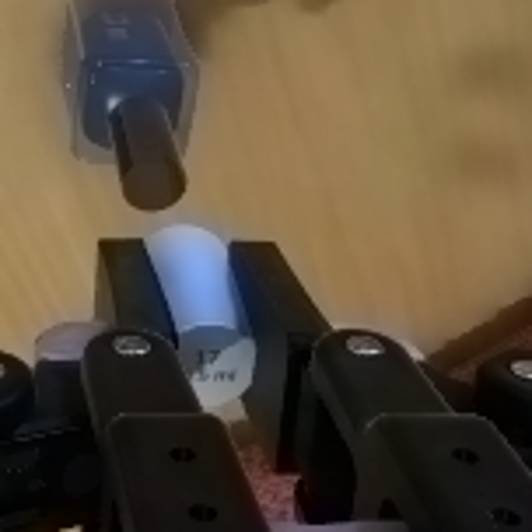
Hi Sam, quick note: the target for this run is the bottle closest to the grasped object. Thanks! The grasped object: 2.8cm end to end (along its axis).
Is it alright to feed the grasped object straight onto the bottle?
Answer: Not yet. Swing the grasped object's tail end 5° further from the camera, pivoting on its leading end. Shift the grasped object 1.7 mm further from the camera. Then push it straight on.
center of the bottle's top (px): (154,185)
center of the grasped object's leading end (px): (179,266)
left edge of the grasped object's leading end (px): (131,279)
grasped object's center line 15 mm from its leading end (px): (192,318)
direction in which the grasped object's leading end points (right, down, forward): [-0.01, -0.50, 0.87]
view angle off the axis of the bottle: 35°
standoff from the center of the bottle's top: 28.2 mm
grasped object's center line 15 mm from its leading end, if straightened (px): (195,324)
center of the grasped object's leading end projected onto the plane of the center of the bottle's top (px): (154,177)
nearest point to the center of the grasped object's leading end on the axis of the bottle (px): (179,274)
